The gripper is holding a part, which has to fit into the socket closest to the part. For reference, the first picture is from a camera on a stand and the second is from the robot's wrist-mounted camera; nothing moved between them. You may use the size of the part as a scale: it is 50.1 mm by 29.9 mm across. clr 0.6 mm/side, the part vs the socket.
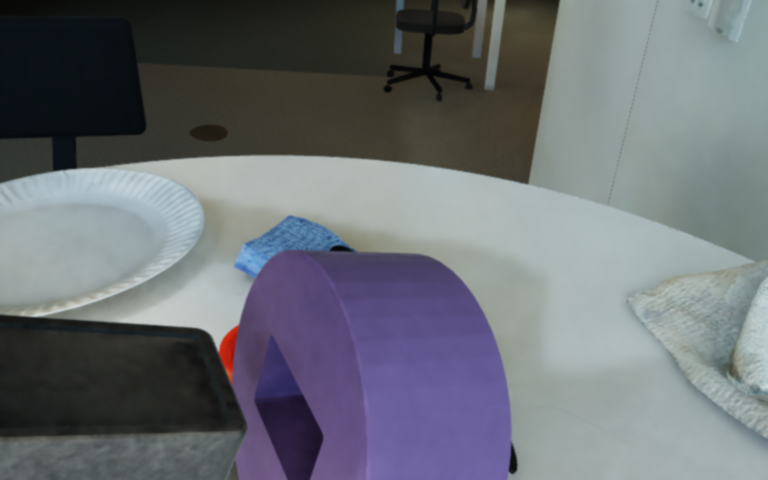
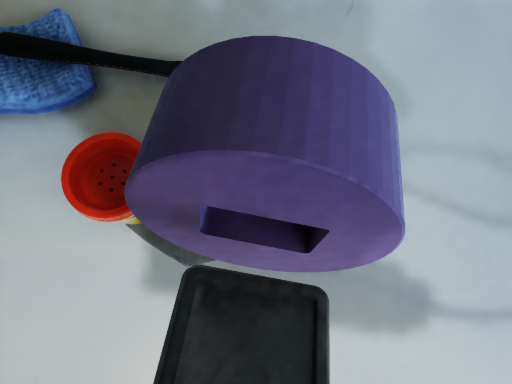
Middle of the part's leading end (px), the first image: (215, 412)
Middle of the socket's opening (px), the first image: (284, 415)
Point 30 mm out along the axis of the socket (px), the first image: (195, 426)
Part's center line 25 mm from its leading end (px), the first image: (133, 412)
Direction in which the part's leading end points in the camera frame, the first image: [0.81, 0.14, 0.58]
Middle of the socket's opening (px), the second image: (259, 231)
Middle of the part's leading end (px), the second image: (252, 288)
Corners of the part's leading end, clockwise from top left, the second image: (190, 261), (325, 285), (302, 310), (190, 290)
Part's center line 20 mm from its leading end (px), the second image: (244, 345)
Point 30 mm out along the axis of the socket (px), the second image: (248, 304)
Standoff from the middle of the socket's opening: 24.7 mm
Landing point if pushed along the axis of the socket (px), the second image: (261, 227)
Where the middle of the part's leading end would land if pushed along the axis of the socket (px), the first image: (288, 404)
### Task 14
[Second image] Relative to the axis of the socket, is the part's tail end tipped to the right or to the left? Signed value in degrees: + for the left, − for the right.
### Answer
-0.9
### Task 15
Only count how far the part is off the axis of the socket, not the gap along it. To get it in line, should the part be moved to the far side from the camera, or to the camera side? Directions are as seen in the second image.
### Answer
To the far side from the camera, 5.1 mm.
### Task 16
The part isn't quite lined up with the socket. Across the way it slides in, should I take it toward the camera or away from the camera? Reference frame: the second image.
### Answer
away
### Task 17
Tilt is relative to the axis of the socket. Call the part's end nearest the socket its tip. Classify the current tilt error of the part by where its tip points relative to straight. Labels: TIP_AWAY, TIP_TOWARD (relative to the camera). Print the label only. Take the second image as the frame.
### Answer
TIP_AWAY
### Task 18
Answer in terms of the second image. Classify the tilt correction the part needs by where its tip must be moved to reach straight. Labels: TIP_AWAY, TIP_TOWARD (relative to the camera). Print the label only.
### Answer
TIP_TOWARD
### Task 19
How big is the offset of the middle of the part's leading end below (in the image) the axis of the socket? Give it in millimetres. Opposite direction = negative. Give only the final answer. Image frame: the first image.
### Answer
-3.5
